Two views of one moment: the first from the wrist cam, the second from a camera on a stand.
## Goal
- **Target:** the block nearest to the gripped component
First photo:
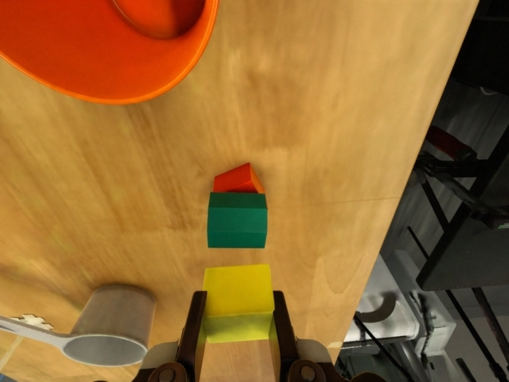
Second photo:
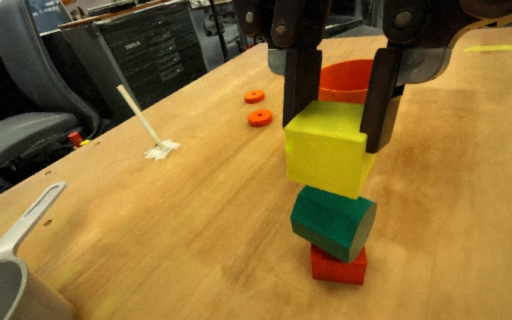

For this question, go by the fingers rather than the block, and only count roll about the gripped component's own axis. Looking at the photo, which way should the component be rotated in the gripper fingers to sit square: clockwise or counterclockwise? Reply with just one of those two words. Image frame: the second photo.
clockwise
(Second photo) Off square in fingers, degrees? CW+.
-6°
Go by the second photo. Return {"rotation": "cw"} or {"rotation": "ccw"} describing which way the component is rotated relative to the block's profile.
{"rotation": "ccw"}
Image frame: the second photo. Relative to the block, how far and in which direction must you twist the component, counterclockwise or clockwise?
Twist it 8° clockwise.
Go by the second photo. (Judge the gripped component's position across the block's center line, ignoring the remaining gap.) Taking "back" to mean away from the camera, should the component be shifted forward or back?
back
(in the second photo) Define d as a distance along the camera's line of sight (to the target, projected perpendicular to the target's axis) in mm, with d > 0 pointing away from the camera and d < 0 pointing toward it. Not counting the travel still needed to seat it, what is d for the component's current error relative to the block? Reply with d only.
-4.6
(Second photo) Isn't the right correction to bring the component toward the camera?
No
